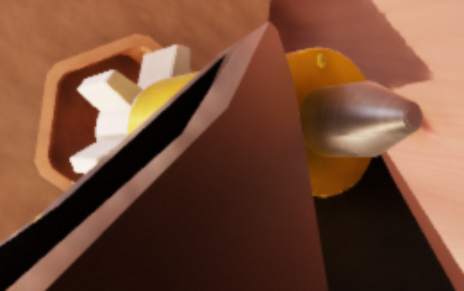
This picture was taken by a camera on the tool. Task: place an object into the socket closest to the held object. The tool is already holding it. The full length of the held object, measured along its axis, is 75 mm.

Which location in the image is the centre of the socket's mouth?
(130, 128)
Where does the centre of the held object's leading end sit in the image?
(140, 131)
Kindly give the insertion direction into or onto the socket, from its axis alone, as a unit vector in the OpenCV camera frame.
[-0.40, 0.04, 0.92]
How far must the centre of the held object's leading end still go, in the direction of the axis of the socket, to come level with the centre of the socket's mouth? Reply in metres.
Hard to tell when looking along the axis: probably 0.0010 to 0.0160 m. A look from the side would settle it.
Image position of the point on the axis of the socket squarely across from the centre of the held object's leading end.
(142, 128)
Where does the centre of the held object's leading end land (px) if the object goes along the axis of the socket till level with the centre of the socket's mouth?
(129, 130)
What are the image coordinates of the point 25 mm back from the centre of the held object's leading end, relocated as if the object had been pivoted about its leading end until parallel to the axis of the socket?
(175, 135)
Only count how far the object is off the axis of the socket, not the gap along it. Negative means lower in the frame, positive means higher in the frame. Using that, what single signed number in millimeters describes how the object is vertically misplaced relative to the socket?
-0.7 mm
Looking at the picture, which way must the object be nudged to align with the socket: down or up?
Up
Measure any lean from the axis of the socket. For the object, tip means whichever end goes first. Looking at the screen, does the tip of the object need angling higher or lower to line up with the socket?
Higher
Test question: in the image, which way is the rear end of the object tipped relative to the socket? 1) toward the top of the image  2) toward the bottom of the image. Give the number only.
1
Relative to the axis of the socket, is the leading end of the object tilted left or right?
left
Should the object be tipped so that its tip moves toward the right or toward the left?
Its tip should move toward the right.
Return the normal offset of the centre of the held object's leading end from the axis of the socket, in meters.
0.0007
